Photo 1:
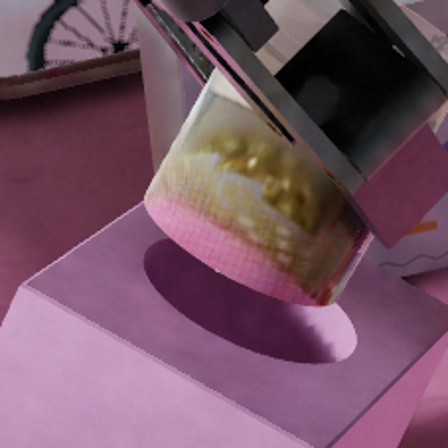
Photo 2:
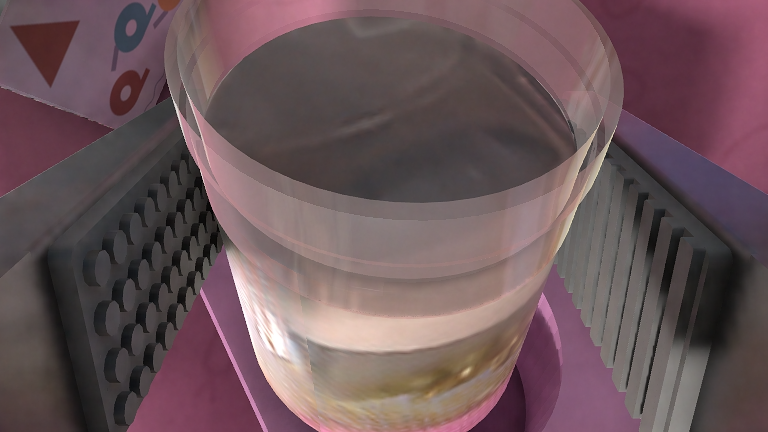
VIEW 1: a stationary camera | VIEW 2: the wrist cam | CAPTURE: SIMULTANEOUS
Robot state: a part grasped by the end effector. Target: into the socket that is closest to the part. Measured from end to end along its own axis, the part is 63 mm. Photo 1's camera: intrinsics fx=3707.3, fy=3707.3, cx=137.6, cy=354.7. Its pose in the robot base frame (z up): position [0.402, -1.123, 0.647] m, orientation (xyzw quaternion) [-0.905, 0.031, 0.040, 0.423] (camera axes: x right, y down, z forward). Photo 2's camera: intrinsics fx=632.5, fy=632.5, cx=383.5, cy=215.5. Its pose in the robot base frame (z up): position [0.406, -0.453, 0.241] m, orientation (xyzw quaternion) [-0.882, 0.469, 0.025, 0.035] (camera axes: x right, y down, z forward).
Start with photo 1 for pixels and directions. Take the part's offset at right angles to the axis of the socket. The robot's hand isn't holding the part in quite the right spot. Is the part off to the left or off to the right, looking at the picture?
It's off to the left.
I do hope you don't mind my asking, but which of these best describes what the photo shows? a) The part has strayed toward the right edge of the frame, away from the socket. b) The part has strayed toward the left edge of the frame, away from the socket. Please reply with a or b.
b
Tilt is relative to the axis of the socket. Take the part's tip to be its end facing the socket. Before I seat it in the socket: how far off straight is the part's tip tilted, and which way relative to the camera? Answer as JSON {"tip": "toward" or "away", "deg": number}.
{"tip": "toward", "deg": 5.1}
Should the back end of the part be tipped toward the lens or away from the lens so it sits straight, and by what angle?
Toward the lens, 5.1°
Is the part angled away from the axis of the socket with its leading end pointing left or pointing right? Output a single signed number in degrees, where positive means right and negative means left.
-4.0
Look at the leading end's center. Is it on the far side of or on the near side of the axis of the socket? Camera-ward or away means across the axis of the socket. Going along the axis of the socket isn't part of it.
far side
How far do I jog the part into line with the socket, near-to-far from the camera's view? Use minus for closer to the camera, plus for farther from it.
-6.5 mm
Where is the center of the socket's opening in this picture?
(250, 299)
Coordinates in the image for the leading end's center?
(239, 249)
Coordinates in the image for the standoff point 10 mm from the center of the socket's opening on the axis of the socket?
(268, 262)
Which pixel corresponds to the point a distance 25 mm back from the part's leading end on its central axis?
(291, 157)
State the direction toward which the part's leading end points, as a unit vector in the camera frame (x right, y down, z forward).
[-0.47, 0.83, 0.31]
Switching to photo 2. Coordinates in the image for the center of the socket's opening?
(428, 331)
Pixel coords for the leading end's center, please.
(382, 314)
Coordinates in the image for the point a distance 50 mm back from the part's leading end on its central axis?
(387, 118)
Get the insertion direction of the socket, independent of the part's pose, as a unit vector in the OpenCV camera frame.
[-0.02, 0.56, 0.83]
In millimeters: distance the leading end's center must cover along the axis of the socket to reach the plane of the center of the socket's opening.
7.5 mm
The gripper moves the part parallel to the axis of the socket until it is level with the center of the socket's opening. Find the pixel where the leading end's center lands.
(381, 329)
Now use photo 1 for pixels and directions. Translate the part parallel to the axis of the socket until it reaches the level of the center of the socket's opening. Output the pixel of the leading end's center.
(227, 276)
